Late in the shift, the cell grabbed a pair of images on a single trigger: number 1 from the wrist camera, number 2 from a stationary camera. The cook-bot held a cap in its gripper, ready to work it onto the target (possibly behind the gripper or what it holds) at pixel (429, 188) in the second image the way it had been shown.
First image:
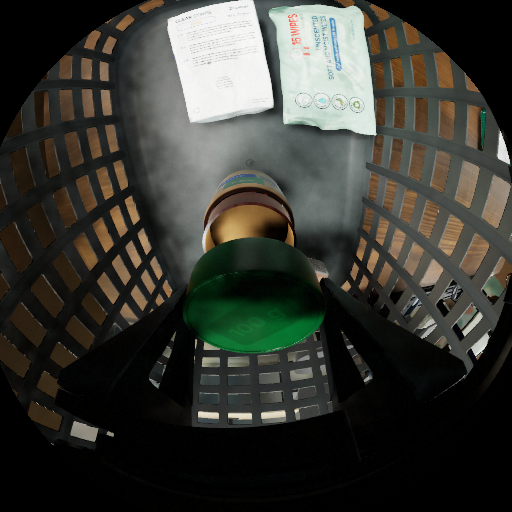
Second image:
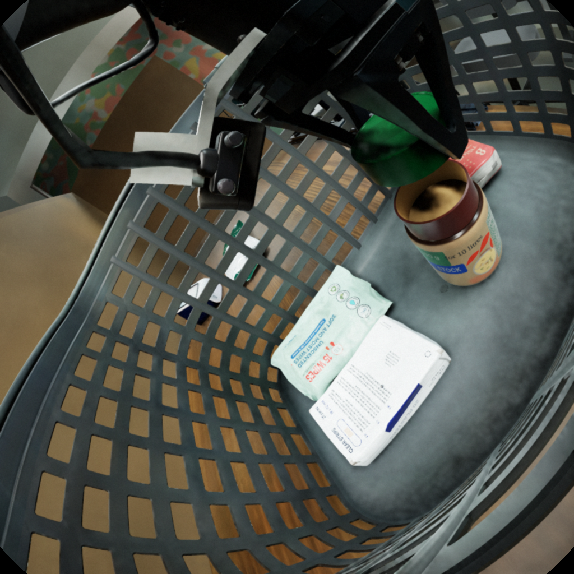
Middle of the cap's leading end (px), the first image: [253, 291]
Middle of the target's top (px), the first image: [249, 247]
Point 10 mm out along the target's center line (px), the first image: [250, 256]
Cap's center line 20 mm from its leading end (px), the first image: [254, 323]
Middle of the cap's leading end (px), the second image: [411, 147]
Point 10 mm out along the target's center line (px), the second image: [422, 178]
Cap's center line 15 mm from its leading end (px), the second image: [398, 130]
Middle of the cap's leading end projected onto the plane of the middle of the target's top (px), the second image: [433, 179]
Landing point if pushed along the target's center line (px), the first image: [252, 257]
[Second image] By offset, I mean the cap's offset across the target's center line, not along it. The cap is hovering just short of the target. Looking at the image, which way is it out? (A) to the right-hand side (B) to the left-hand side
A
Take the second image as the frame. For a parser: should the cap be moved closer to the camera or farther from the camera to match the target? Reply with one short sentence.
It should be moved closer to the camera.
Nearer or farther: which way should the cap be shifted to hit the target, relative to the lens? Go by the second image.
Nearer
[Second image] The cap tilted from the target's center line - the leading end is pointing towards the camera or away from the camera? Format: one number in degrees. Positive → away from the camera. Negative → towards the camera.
1
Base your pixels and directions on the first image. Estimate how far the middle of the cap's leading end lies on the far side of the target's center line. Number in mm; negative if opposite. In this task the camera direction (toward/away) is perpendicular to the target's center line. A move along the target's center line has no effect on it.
8.5
